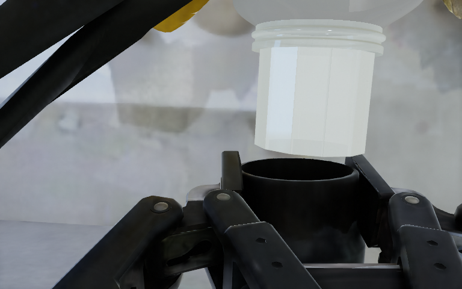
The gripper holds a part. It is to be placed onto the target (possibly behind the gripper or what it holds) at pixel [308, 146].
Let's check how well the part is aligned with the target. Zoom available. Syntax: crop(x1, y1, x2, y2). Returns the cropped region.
crop(200, 49, 440, 289)
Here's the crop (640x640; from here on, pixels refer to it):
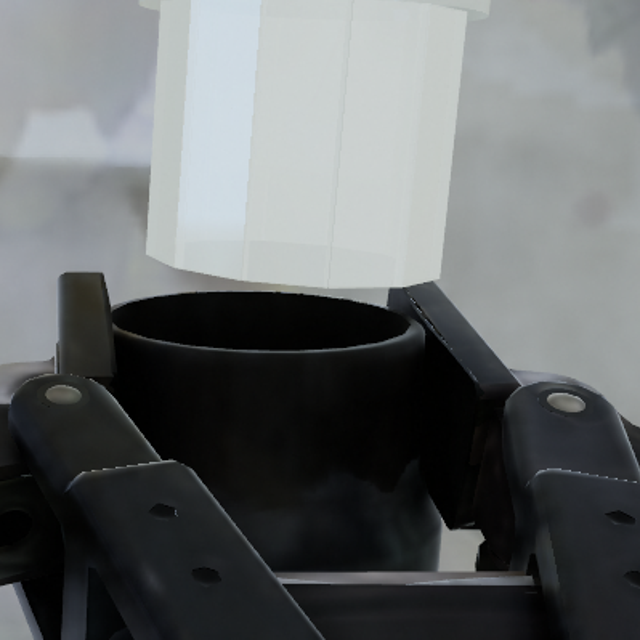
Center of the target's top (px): (289, 260)
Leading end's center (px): (256, 316)
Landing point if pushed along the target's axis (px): (260, 259)
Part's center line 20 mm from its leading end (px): (254, 449)
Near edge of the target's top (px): (290, 286)
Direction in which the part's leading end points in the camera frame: [-0.01, -0.99, -0.14]
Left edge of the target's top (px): (147, 249)
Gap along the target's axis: 8.5 mm
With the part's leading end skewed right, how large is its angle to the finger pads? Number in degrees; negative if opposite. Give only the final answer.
-1.1
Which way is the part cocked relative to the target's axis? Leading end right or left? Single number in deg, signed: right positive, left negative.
-3.3
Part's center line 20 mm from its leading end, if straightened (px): (246, 448)
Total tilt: 3.4°
